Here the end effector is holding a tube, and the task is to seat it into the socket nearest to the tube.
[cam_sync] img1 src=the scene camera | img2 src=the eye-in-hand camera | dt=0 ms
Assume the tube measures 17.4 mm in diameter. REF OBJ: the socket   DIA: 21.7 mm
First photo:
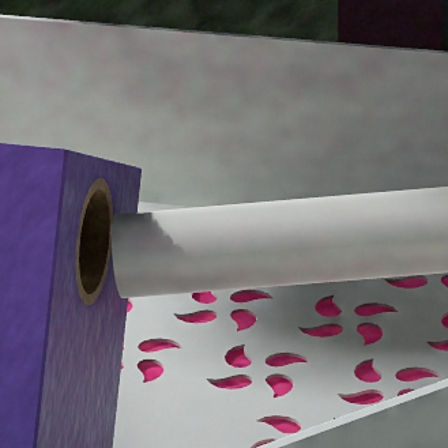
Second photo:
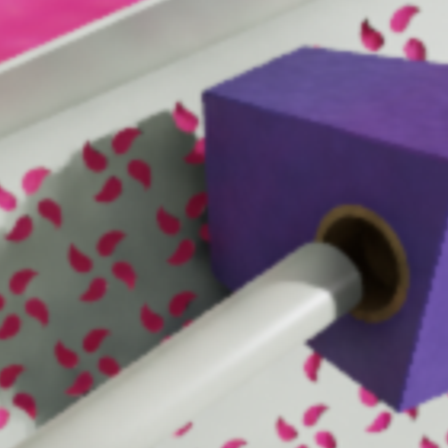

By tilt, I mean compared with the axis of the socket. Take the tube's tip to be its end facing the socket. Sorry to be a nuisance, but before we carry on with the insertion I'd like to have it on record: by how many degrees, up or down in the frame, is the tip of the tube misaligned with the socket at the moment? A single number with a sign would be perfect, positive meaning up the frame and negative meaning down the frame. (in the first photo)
-10°
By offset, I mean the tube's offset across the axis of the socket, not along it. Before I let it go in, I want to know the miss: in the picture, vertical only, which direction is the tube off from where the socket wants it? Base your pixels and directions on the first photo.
Down
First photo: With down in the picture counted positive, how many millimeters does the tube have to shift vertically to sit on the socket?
-2.5 mm
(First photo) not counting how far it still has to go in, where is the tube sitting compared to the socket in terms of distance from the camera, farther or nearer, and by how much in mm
farther, 1.8 mm
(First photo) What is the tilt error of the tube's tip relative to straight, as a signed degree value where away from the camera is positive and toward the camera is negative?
-6°
